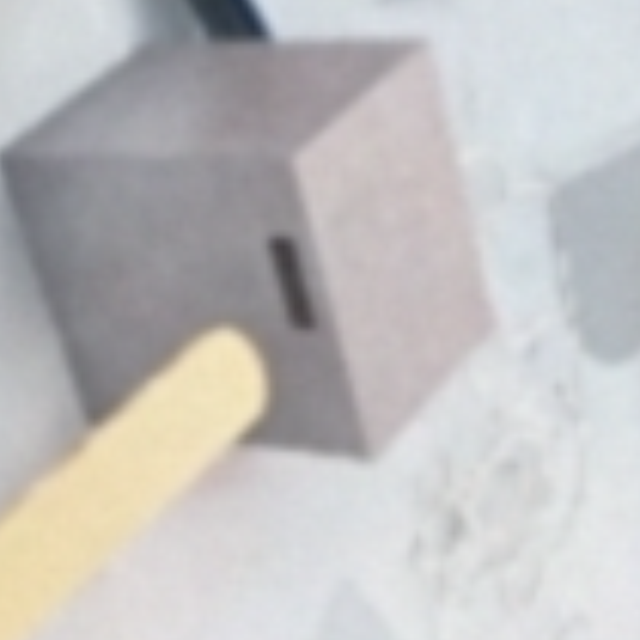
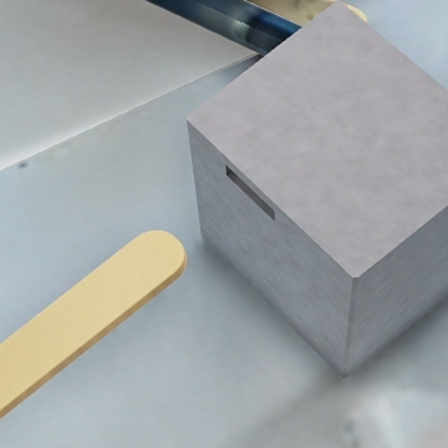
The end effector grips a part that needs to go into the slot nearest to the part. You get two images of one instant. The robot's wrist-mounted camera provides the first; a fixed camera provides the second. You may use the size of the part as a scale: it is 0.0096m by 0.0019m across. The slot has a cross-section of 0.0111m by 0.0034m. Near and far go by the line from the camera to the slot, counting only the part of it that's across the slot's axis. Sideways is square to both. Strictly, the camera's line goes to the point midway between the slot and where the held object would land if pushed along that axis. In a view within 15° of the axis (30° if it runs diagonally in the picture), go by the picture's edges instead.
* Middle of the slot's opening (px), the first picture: [292, 283]
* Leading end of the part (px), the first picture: [249, 358]
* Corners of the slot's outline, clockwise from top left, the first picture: [265, 236], [292, 237], [317, 330], [291, 328]
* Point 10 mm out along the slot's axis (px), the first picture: [242, 330]
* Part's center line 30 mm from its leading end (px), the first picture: [69, 525]
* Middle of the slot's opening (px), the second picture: [249, 192]
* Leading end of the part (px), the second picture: [177, 241]
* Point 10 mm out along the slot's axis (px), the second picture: [199, 232]
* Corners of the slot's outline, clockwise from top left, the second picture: [225, 164], [274, 211], [274, 221], [226, 174]
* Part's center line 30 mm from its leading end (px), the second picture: [19, 365]
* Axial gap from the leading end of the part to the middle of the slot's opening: 14 mm
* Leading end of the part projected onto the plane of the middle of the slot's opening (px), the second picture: [251, 183]
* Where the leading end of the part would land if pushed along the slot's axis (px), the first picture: [320, 288]
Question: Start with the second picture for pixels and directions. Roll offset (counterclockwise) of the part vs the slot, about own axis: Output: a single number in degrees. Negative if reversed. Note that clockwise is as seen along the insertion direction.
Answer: 13.6
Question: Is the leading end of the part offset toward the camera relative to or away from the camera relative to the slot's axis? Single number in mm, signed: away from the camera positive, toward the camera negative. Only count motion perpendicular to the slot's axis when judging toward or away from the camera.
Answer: -3
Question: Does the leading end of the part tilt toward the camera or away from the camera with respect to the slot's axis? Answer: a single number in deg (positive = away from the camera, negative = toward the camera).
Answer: -1.2
